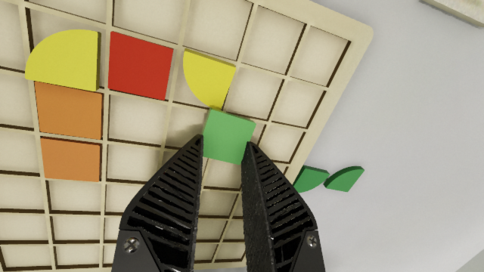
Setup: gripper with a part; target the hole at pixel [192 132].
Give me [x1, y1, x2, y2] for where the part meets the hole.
[150, 40, 320, 210]
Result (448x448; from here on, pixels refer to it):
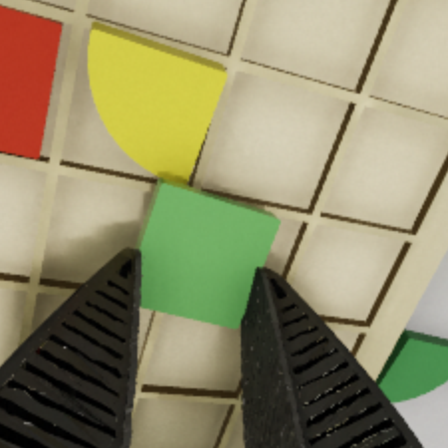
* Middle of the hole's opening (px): (112,242)
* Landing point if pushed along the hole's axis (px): (190,229)
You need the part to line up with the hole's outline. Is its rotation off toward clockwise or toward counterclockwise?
It's off toward clockwise.
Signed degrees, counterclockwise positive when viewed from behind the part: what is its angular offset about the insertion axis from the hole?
-5.9
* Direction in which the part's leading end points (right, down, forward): [-0.26, -0.34, 0.90]
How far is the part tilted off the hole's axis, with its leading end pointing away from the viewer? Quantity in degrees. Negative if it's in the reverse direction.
9.4
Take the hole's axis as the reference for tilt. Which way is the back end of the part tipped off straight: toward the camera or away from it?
The back end is tipped toward the camera.
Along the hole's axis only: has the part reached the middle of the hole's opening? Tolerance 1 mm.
No
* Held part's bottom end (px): (198,253)
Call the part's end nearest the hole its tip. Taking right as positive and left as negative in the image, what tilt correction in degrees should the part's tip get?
3.4°
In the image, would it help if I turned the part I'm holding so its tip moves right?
Yes
